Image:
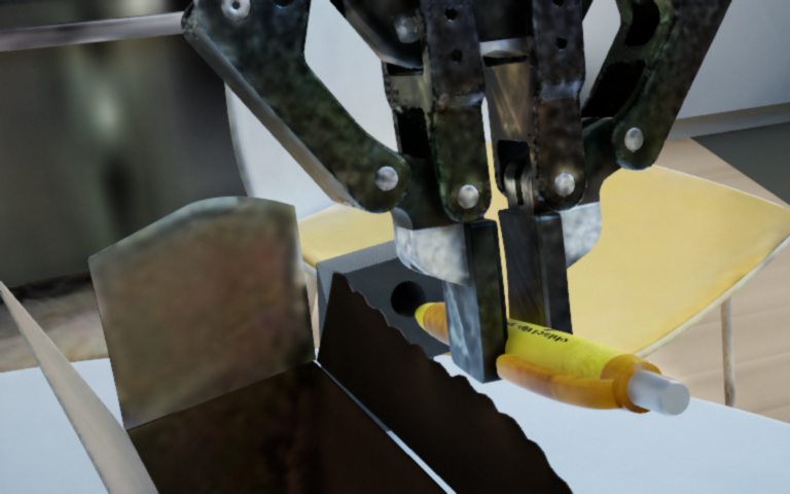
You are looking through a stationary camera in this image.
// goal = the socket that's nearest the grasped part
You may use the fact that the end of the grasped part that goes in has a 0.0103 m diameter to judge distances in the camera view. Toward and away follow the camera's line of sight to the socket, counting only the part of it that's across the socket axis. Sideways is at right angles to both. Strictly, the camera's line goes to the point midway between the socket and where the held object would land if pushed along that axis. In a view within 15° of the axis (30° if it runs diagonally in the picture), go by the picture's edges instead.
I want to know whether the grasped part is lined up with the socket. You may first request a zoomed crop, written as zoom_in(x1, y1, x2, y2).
zoom_in(350, 250, 460, 360)
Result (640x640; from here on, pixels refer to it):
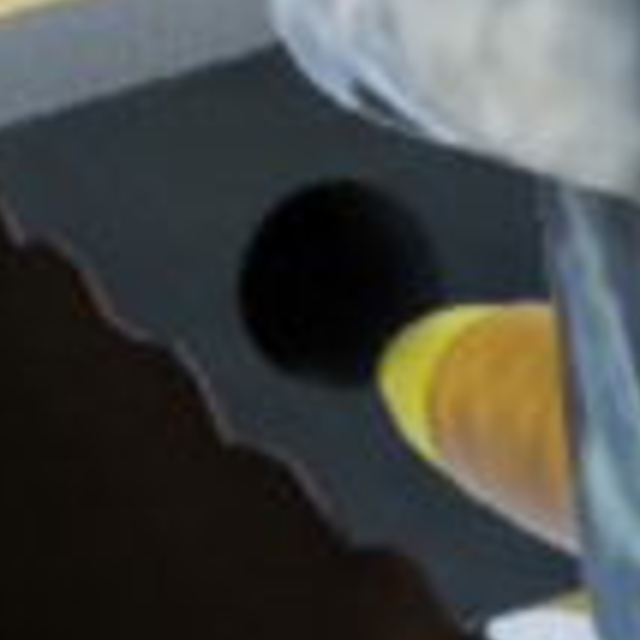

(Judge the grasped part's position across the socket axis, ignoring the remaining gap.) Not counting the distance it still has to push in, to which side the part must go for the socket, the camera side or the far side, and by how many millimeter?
To the camera side, 2.7 mm.

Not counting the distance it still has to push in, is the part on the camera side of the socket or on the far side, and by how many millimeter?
On the far side, 2.7 mm.

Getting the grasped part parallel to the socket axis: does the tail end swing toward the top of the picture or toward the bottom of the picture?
Down

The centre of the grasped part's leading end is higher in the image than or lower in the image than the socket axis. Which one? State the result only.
Lower

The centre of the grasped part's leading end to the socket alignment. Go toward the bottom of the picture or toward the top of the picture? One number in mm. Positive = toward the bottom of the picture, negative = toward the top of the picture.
-2.5
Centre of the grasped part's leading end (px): (424, 372)
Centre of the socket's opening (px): (341, 285)
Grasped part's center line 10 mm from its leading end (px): (489, 394)
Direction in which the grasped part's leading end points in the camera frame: [-0.30, -0.05, 0.95]
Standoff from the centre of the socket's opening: 9.7 mm
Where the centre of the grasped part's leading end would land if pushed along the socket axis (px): (368, 348)
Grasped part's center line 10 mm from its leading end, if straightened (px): (486, 399)
